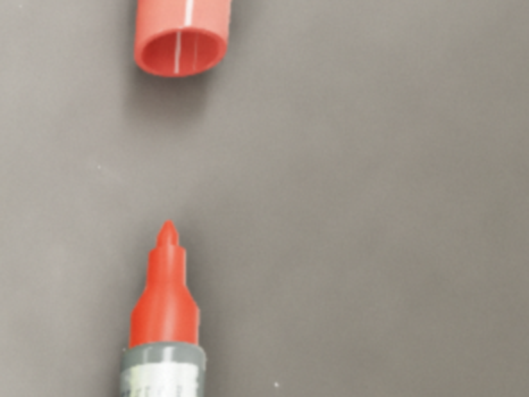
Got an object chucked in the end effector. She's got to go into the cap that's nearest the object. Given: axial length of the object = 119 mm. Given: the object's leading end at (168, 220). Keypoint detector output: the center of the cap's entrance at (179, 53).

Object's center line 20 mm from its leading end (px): (164, 322)
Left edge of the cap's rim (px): (140, 56)
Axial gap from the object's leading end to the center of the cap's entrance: 29.4 mm
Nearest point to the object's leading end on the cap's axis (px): (166, 221)
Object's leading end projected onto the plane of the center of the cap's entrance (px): (181, 52)
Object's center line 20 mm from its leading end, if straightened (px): (160, 325)

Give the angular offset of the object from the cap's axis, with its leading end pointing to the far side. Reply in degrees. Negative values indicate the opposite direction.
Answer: 8

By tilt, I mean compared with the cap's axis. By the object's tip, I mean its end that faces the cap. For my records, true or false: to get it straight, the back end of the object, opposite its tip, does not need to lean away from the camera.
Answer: False
